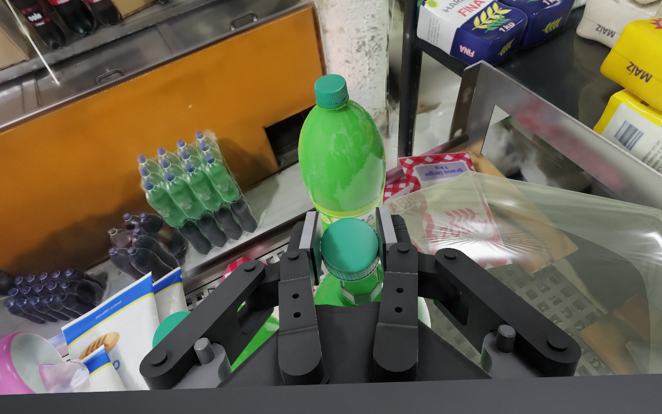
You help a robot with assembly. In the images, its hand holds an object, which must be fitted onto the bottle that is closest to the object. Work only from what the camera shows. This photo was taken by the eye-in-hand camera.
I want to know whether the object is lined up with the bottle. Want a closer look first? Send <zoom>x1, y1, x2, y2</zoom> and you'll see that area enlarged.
<zoom>300, 210, 420, 330</zoom>
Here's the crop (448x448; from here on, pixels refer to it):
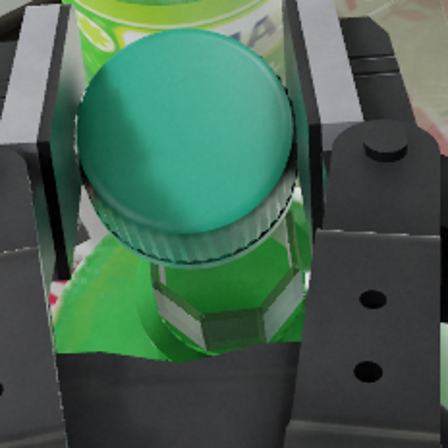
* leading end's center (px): (190, 163)
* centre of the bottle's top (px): (222, 248)
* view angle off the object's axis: 18.7°
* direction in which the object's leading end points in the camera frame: [0.11, 0.44, 0.89]
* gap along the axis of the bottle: 26.6 mm
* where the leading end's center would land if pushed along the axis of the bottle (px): (205, 240)
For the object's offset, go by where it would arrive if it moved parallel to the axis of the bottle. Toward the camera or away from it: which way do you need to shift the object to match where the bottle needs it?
Toward
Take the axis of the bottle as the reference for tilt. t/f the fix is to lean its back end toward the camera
false
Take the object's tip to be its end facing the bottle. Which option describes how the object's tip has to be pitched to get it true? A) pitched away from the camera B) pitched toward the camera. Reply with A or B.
B
